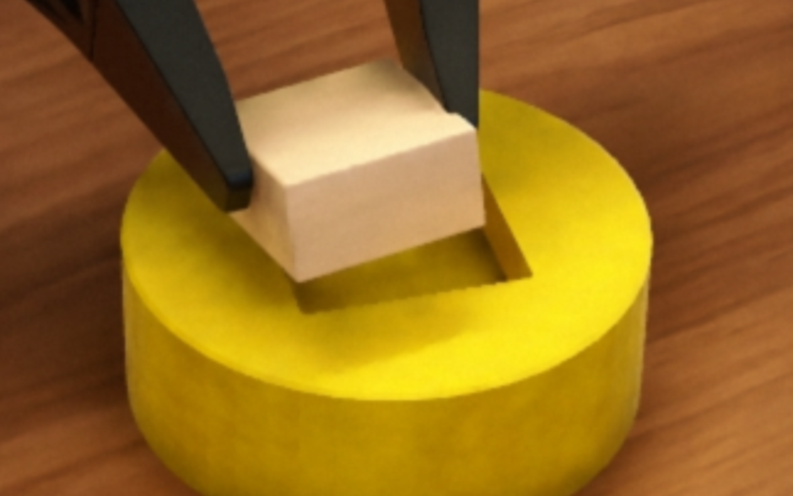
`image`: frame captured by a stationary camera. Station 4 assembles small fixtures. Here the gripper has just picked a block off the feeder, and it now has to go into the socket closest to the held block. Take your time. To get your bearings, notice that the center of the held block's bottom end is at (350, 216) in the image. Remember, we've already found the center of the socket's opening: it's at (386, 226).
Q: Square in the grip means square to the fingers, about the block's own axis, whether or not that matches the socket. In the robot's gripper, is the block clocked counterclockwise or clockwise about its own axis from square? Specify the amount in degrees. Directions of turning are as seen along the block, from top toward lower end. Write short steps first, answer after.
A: Across its lower end, its midline runs from (256, 245) to (443, 187)
Square in the fingers, that would run from (252, 239) to (448, 192)
So it's rolled about 7° counterclockwise
=> counterclockwise, 7 degrees
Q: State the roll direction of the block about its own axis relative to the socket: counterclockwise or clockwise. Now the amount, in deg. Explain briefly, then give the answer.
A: Across its lower end, its midline runs from (256, 245) to (443, 187)
Matched to the socket, that would run from (251, 237) to (449, 194)
So it's rolled about 9° counterclockwise
=> counterclockwise, 9 degrees
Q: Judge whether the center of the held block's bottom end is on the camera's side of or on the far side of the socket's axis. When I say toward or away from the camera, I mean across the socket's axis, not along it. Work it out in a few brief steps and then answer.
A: Lower end at (350, 216), socket at (386, 226)
Gap along the axis ≈ 8.9 mm
Pushed straight in, it lands at (350, 265)
Its miss has a component of 39.9 px towards the camera
Scale that way ≈ 4.27 px/mm
Offset = 39.9 / 4.27 = 9.3 mm
=> camera's side
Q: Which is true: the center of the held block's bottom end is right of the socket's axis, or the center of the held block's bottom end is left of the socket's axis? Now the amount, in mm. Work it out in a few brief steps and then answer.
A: Lower end at (350, 216), socket at (386, 226)
Gap along the axis ≈ 8.9 mm
Pushed straight in, it lands at (350, 265)
Its miss has a component of 35.9 px left
Scale that way ≈ 7.0 px/mm
Offset = 35.9 / 7.0 = 5.1 mm
=> left, 5.1 mm
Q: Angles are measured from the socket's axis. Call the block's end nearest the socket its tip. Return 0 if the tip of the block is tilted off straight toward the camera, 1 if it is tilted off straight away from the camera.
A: 0
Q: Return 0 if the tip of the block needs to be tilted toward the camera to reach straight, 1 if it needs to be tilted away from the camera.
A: 1
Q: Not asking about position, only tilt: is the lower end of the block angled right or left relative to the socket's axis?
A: right
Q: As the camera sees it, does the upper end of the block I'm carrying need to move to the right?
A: Yes
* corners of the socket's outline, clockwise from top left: (243, 177), (466, 142), (534, 277), (302, 315)
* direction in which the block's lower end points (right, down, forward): [0.10, 0.86, 0.50]
